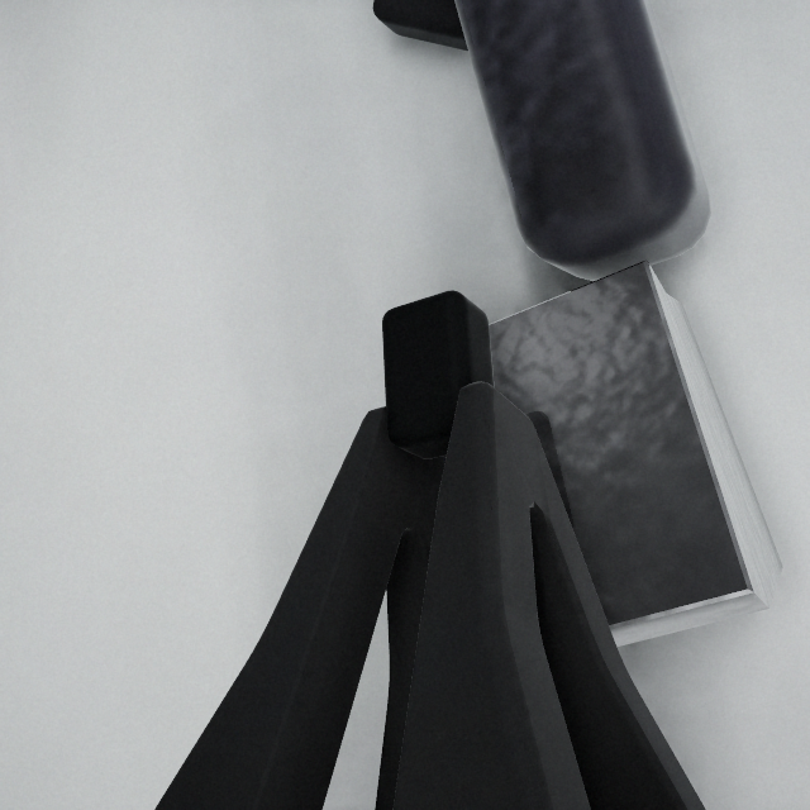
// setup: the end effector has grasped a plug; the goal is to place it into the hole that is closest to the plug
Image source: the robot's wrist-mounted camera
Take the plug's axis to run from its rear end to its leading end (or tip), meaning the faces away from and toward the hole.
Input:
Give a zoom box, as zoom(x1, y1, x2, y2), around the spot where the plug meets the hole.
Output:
zoom(360, 200, 760, 600)
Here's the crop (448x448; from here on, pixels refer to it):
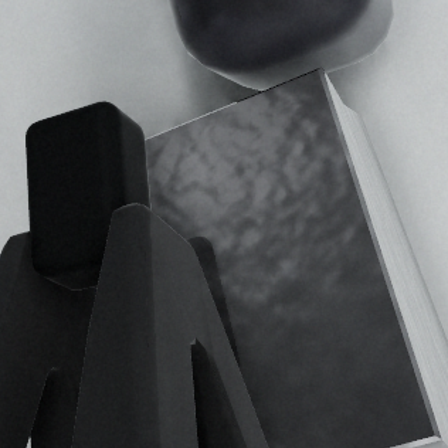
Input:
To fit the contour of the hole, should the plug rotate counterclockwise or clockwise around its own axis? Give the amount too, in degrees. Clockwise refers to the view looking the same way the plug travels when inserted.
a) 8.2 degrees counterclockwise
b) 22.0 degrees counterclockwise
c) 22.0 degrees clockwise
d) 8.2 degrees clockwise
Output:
a
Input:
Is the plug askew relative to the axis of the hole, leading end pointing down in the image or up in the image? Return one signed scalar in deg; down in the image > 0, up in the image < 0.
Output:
-4.3
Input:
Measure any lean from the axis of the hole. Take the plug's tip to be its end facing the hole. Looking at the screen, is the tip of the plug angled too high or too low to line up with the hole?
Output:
Too high
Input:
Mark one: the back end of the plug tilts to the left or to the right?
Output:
left
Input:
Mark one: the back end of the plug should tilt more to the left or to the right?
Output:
right
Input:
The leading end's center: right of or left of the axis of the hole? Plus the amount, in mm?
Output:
right, 4 mm
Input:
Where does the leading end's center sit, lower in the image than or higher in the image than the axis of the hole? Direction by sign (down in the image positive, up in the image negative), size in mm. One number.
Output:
-4
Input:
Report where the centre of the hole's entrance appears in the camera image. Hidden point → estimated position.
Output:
[176, 317]
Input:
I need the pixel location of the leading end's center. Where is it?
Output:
[109, 210]
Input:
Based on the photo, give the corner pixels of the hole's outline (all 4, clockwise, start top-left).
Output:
[116, 265], [209, 231], [243, 375], [143, 405]
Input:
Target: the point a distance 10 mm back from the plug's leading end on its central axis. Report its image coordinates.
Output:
[67, 183]
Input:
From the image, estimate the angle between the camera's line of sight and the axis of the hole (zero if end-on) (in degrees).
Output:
28.3 degrees
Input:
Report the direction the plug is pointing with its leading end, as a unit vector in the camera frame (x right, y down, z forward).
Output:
[0.51, 0.28, 0.82]
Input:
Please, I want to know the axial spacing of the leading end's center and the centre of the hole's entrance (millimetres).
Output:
30 mm
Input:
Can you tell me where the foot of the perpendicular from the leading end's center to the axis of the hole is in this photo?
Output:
[79, 245]
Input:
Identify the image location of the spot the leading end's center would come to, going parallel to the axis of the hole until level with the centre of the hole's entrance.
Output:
[201, 287]
